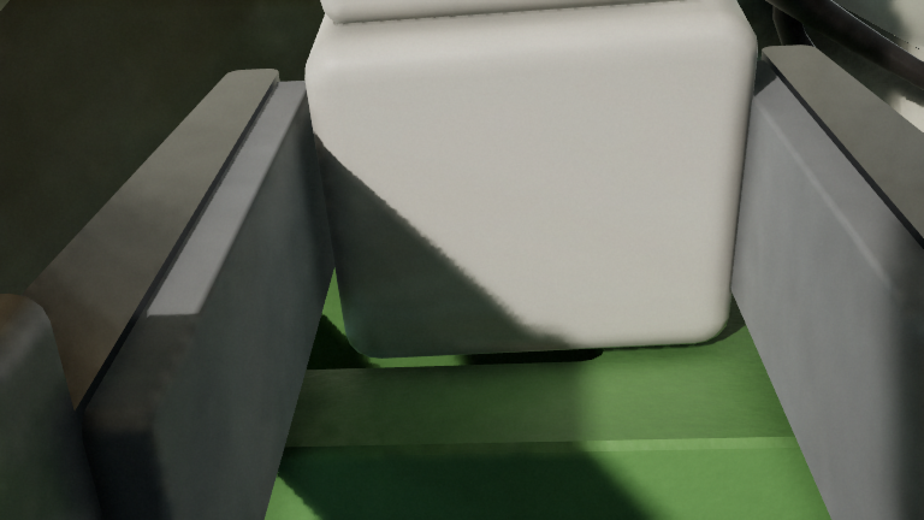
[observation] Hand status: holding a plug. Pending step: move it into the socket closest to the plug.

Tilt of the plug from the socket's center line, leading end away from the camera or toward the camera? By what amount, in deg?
away, 13 degrees
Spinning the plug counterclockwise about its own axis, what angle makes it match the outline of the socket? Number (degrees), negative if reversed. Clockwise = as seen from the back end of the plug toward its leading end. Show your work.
Across its leading end, its midline runs from (365, 292) to (704, 275)
Matched to the socket, that would run from (366, 286) to (706, 281)
So it's rolled about 4° counterclockwise
=> -4
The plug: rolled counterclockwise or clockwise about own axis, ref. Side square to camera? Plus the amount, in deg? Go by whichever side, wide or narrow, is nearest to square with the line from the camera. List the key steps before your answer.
Across its leading end, its midline runs from (365, 292) to (704, 275)
Square to the camera, that would run from (365, 292) to (704, 275)
So it's rolled about 0°
=> 0 degrees
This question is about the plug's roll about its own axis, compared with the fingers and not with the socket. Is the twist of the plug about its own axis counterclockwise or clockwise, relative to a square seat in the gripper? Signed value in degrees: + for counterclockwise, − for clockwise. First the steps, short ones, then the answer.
Across its leading end, its midline runs from (365, 292) to (704, 275)
Square in the fingers, that would run from (365, 293) to (704, 274)
So it's rolled about 1° clockwise
=> -1
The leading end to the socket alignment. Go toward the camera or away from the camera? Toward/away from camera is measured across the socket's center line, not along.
away
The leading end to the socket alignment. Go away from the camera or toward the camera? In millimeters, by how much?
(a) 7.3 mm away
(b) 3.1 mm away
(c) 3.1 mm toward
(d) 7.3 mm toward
b
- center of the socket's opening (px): (418, 307)
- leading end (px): (533, 283)
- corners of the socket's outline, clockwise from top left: (276, 266), (601, 252), (606, 360), (198, 373)
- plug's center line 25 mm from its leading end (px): (520, 36)
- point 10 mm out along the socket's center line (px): (407, 212)
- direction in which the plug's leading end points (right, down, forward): [0.08, 0.83, 0.56]
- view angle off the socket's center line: 67 degrees
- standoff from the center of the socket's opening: 2.6 mm
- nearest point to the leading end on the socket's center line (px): (415, 282)
